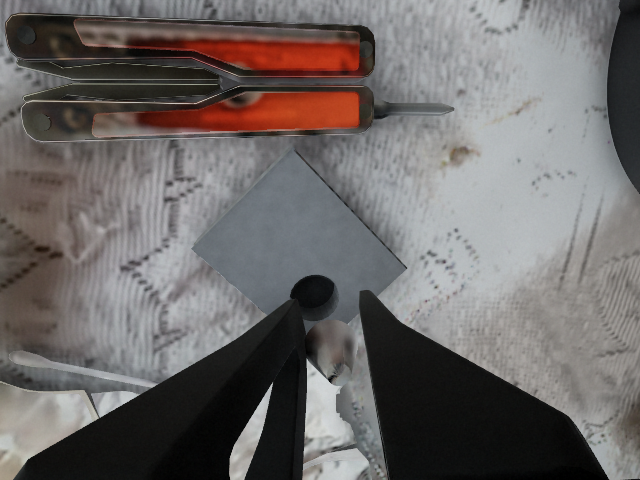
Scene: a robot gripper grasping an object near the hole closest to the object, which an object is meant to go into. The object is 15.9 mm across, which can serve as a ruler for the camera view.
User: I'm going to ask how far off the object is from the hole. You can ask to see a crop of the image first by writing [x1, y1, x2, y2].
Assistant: [230, 270, 390, 430]
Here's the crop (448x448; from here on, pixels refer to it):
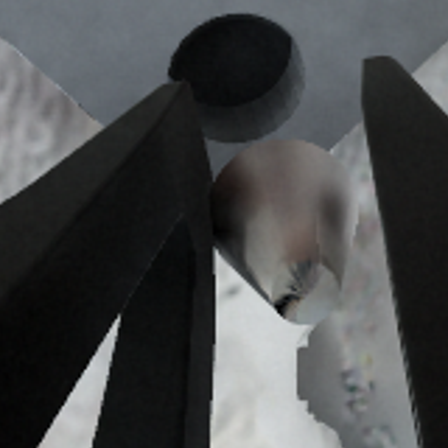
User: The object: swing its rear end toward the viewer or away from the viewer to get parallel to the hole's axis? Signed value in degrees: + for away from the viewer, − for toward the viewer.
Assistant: 6
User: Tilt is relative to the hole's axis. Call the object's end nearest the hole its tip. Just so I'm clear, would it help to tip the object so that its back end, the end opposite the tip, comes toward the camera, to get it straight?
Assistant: No
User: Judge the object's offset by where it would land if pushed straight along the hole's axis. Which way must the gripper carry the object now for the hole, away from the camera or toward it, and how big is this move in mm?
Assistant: Toward the camera, 3 mm.
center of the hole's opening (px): (237, 79)
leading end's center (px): (282, 211)
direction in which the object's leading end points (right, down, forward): [-0.10, -0.15, 0.98]
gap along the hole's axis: 28 mm
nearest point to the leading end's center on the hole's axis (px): (267, 184)
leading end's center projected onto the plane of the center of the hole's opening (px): (249, 101)
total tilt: 6°
